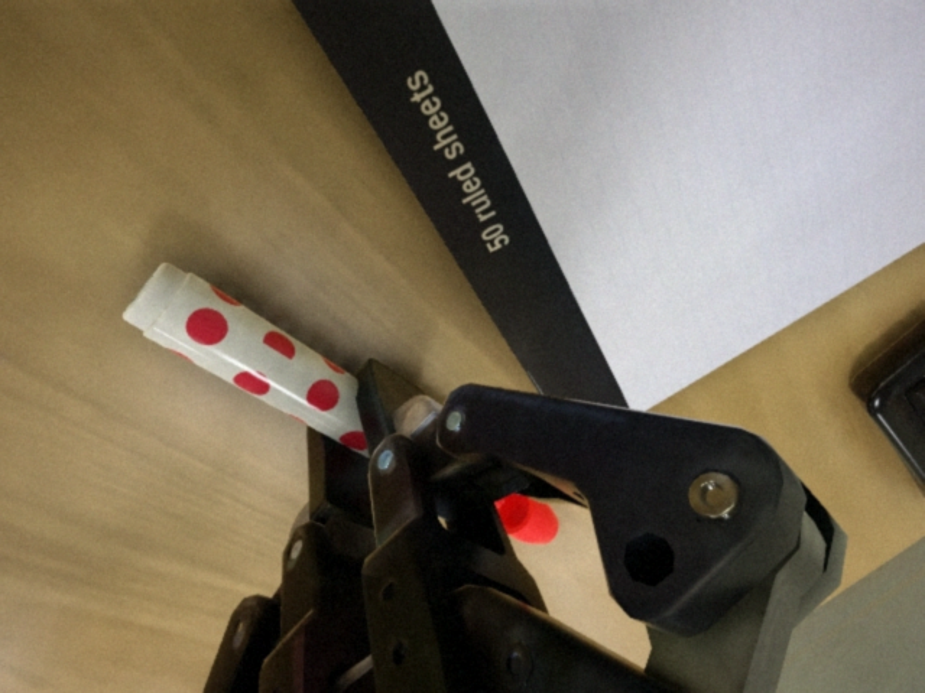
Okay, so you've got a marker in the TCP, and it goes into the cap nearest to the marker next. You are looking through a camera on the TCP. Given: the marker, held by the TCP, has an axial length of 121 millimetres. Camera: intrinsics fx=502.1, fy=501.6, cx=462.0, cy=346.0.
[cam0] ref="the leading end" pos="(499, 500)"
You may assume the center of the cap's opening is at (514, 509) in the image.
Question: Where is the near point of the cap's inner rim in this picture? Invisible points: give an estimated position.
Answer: (526, 516)
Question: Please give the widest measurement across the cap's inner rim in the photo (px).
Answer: 38 px
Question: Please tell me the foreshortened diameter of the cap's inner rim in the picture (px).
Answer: 27 px
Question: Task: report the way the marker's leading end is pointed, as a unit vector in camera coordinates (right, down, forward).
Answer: [0.67, 0.53, 0.51]
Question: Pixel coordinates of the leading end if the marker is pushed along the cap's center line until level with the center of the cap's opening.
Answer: (520, 513)
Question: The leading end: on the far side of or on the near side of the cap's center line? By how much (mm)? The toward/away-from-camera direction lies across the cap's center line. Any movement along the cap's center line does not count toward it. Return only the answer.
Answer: near side, 3.6 mm
